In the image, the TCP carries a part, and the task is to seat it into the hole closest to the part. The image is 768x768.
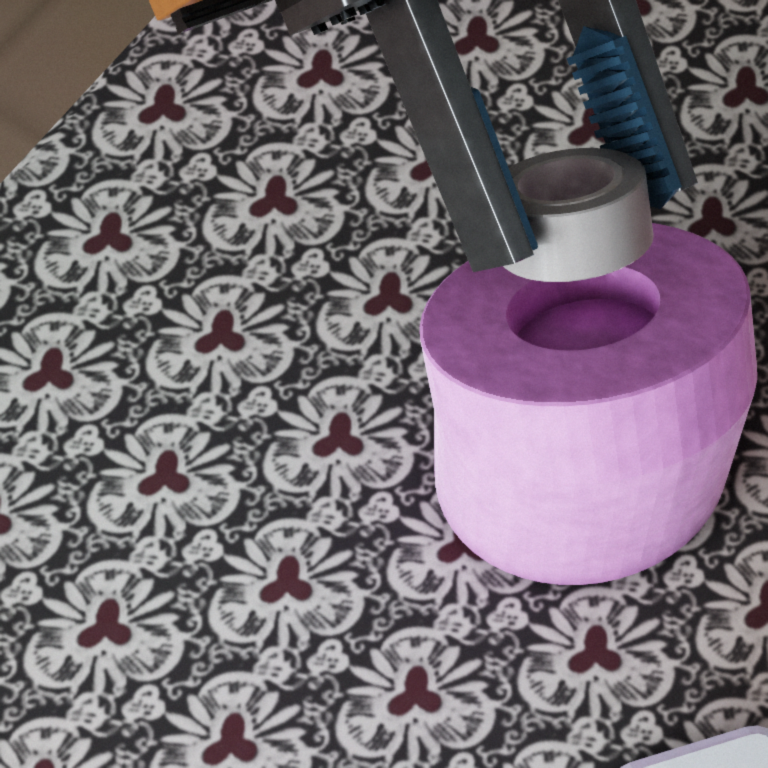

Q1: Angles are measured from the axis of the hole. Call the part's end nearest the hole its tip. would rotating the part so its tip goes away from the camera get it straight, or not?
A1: yes
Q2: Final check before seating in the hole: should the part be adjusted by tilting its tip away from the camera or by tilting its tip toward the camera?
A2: It should be adjusted by tilting its tip 6° away from the camera.
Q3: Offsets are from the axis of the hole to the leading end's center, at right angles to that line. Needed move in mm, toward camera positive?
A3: -1.8 mm
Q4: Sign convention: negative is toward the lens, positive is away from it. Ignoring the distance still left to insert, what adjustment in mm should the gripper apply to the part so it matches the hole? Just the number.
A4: 1.8
